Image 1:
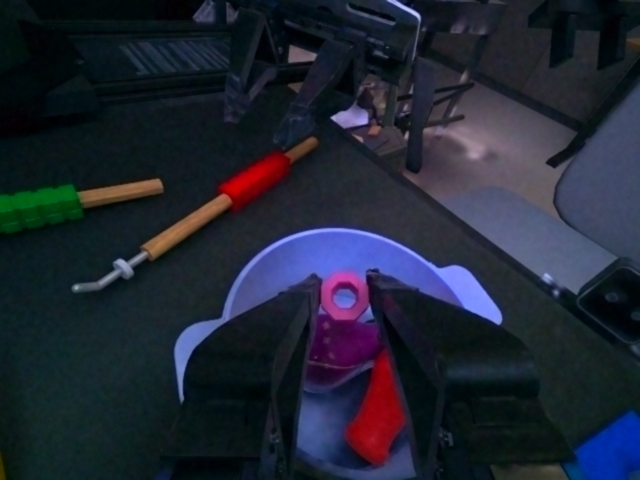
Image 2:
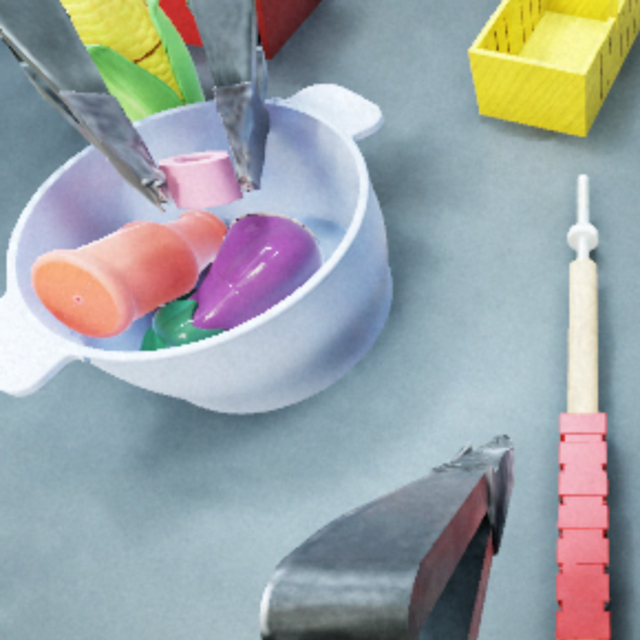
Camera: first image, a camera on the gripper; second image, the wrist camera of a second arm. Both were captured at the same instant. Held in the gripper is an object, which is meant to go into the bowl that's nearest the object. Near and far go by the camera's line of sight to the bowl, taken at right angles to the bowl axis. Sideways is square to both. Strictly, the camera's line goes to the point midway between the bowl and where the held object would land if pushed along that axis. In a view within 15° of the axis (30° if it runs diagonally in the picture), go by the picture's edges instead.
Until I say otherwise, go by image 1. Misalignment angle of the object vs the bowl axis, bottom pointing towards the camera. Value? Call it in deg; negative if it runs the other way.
-28
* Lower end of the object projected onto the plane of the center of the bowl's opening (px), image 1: (341, 307)
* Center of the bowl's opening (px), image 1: (359, 320)
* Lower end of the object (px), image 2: (211, 200)
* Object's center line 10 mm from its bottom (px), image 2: (197, 168)
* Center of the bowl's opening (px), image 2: (193, 211)
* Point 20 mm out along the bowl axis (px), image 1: (372, 296)
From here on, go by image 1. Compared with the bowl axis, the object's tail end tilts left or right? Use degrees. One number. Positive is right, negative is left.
-2
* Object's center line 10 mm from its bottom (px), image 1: (344, 296)
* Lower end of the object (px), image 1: (344, 300)
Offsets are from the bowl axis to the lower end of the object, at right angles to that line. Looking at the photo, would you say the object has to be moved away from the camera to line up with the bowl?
No
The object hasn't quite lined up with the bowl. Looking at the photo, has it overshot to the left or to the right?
It has overshot to the left.
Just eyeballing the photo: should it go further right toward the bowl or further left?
It should go further right.
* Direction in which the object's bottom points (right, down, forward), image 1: [0.06, 0.33, 0.94]
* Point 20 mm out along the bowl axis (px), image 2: (152, 162)
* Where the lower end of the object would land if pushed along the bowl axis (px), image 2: (221, 213)
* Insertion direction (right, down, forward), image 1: [-0.19, 0.68, 0.71]
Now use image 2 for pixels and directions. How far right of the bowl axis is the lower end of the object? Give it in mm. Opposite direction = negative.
+6.8
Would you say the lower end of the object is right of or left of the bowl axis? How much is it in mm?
6.8 mm right
